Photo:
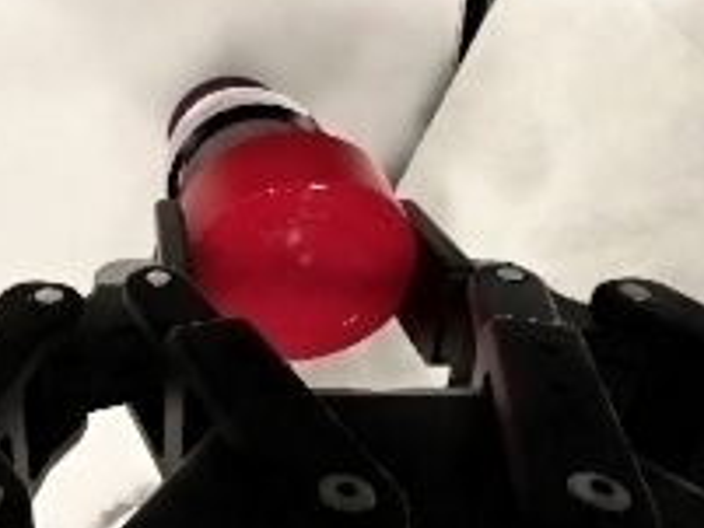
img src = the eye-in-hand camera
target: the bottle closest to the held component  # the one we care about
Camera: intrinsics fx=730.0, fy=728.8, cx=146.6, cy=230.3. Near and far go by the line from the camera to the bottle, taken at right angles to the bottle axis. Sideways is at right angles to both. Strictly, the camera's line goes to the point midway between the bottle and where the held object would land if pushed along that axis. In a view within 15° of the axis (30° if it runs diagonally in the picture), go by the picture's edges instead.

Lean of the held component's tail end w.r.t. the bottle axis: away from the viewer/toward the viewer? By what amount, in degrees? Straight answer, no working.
Away, 20.3°
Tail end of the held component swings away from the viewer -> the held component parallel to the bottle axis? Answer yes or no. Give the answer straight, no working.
No
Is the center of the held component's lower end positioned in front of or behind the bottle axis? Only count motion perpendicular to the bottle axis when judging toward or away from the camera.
Behind
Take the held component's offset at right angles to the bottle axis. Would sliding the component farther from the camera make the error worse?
Yes
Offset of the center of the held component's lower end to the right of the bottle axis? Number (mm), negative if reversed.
2.1
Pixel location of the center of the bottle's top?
(260, 202)
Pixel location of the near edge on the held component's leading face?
(234, 144)
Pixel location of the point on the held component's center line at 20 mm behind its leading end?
(299, 281)
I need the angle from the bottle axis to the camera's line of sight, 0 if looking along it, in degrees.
15.3°
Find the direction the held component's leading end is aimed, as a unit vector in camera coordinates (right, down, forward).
[-0.03, -0.60, 0.80]
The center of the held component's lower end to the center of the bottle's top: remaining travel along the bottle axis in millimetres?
Unclear at this size: roughly 10 to 30 mm. A closer look would help.
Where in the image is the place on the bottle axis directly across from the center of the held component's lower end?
(269, 221)
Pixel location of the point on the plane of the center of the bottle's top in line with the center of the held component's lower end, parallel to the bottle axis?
(271, 205)
